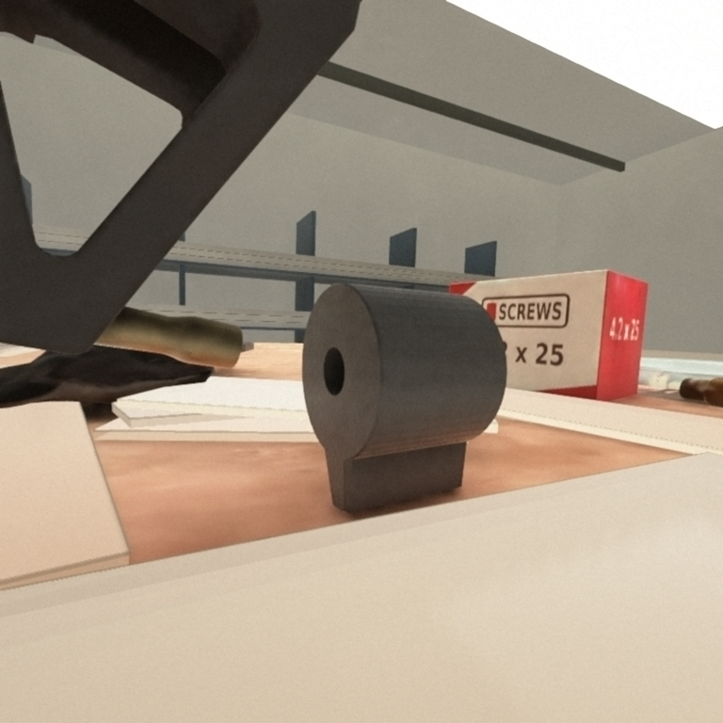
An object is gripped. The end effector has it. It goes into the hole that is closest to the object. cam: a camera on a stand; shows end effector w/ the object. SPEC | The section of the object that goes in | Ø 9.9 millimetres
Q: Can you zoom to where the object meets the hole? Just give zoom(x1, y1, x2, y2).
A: zoom(90, 210, 450, 570)
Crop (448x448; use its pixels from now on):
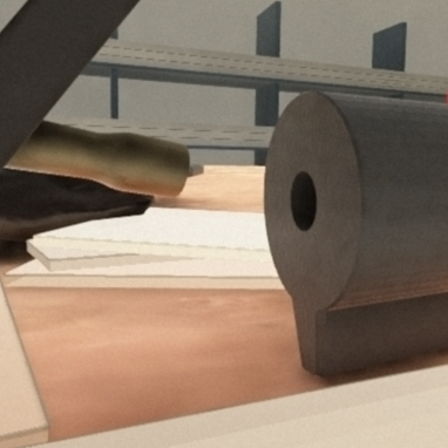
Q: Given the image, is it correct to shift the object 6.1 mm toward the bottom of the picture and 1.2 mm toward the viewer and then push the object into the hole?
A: Not yet. Swing the object's tail end 10 degrees toward the bottom of the picture and 8 degrees away from the viewer, pivoting on its leading end. Then make that move, and push it straight in.
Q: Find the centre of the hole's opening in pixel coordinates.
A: x=303, y=201
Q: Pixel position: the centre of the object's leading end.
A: x=180, y=171
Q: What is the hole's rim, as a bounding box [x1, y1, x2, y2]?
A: [290, 171, 317, 231]
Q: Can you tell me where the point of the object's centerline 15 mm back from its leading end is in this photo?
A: x=90, y=155
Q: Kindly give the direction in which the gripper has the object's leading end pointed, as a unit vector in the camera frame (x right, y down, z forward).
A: [0.77, 0.15, 0.62]
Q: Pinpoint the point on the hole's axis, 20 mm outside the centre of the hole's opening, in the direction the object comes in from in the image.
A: x=204, y=204
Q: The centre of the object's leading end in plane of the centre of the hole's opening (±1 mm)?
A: no
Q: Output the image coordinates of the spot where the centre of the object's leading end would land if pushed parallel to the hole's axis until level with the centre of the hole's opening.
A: x=300, y=171
